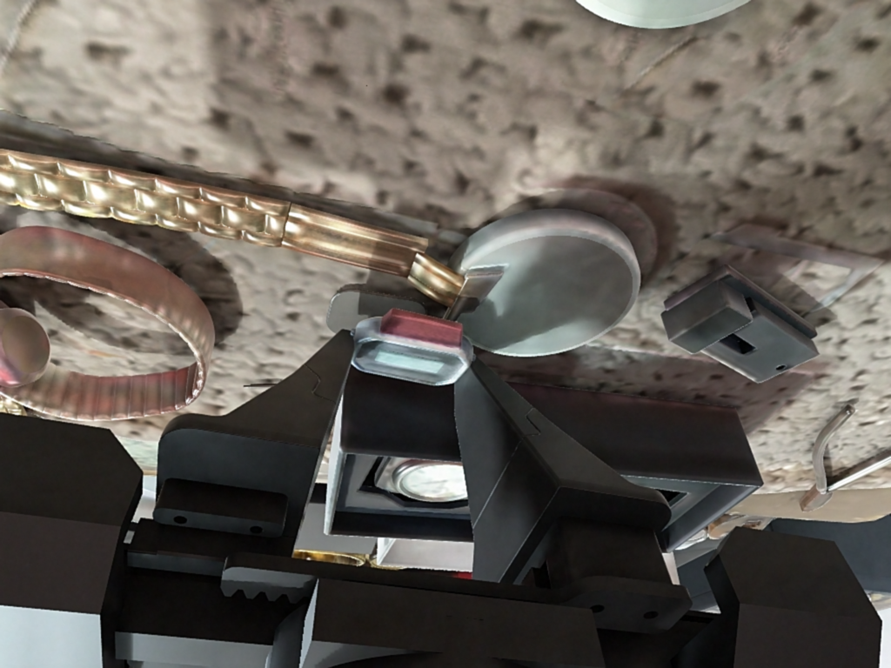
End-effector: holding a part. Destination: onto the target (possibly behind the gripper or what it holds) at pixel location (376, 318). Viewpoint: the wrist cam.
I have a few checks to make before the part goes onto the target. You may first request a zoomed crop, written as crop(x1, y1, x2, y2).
crop(260, 210, 570, 520)
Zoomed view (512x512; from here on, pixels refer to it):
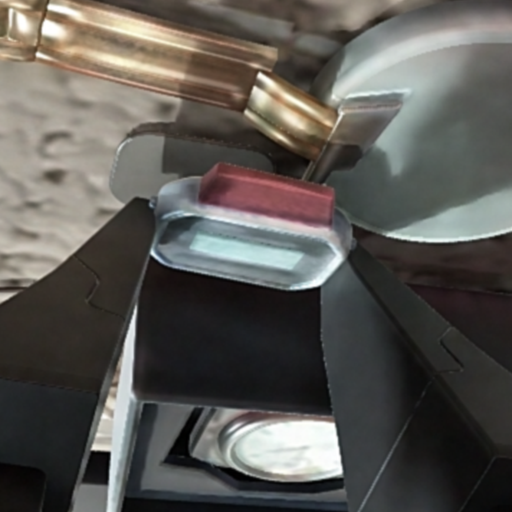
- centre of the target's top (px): (192, 179)
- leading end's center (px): (250, 217)
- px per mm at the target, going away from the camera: 3.3
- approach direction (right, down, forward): [-0.05, -0.79, 0.61]
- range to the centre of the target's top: 20.0 cm
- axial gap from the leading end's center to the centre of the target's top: 10.2 mm
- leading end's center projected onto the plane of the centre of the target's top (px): (249, 173)
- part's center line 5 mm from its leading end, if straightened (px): (250, 239)

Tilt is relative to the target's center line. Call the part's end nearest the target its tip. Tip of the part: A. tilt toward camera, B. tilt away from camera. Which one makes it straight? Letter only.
B

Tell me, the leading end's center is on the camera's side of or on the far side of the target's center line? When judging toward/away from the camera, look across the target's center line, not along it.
camera's side

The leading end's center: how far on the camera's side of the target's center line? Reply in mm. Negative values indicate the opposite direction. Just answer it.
1.9

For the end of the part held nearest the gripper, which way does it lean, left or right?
left

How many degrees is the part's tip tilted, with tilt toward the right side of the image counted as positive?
7.2°
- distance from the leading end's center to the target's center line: 10.9 mm
